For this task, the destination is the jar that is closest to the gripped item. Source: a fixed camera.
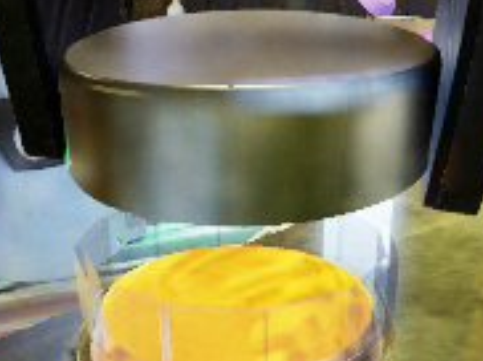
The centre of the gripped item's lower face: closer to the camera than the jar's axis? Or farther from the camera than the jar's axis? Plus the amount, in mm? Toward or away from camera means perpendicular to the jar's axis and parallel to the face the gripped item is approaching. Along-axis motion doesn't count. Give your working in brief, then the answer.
Bottom at [249, 138], jar at [235, 234]
Gap along the axis ≈ 11.0 mm
Pushed straight on, it lands at [248, 222]
Its miss has a component of 12.1 px farther from the camera
Scale that way ≈ 2.73 px/mm
Offset = 12.1 / 2.73 = 4.4 mm
=> 4.4 mm farther
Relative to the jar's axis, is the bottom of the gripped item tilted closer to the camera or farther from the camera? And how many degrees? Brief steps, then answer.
If it were straight, the gripped item would be seen about 78° from end-on
It's seen about 70° from end-on
Its top leans 78 - 70 = 8° closer to the camera, so its bottom points farther from the camera
=> 8 degrees farther
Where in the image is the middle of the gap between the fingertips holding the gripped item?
[249, 152]
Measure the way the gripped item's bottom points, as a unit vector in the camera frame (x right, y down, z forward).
[-0.02, 0.87, 0.49]
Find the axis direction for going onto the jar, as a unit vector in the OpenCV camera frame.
[-0.03, 0.94, 0.35]
